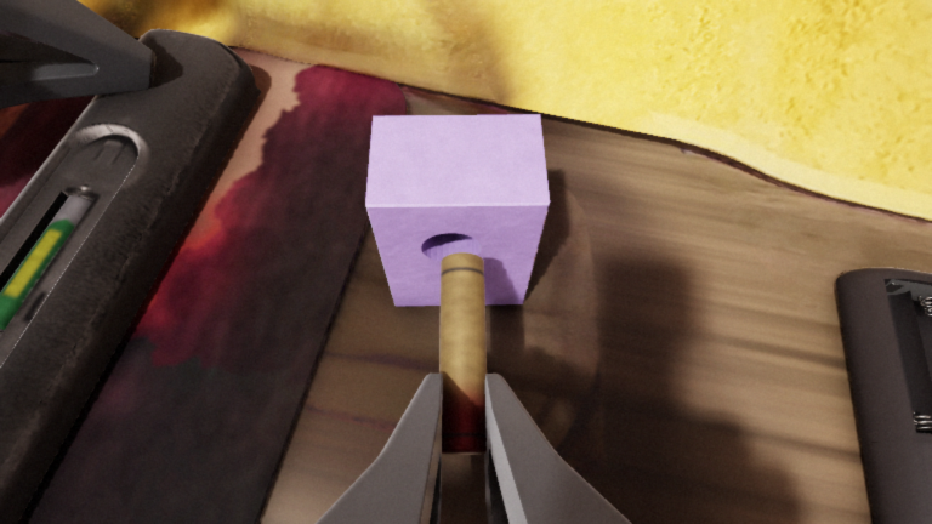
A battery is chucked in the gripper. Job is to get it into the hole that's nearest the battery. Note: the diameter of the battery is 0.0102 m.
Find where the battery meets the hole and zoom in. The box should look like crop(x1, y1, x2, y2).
crop(310, 110, 630, 430)
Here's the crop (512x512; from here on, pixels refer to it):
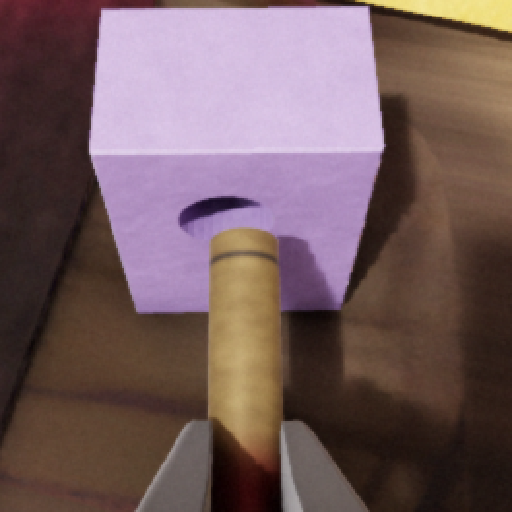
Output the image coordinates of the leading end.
x=244, y=233
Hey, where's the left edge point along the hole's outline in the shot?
x=178, y=221
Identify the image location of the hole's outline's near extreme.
x=226, y=196
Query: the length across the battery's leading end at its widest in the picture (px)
67 px
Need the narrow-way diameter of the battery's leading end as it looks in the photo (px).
28 px
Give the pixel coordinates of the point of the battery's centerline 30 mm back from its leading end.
x=245, y=436
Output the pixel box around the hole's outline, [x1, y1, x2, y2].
[178, 196, 274, 243]
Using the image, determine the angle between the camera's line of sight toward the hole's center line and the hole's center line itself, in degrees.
61°
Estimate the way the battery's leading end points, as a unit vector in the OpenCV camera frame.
[-0.01, -0.91, 0.40]
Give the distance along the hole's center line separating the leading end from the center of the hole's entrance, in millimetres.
7.6 mm
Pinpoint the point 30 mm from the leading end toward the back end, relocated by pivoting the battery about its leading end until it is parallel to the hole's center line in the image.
x=247, y=432
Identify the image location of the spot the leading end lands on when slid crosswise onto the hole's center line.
x=227, y=262
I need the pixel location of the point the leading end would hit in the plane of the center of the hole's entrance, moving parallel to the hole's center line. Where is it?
x=243, y=189
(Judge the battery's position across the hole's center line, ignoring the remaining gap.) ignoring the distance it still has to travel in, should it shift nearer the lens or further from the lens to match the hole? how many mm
further from the lens, 9.9 mm
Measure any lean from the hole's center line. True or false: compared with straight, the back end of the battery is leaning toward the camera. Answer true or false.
false
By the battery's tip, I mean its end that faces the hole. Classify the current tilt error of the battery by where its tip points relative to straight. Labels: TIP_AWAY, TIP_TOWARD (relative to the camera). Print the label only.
TIP_TOWARD
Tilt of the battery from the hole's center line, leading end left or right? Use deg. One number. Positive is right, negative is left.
1
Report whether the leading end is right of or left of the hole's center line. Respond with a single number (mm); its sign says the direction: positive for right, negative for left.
2.7
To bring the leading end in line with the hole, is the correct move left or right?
left
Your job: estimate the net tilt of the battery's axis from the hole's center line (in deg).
4°
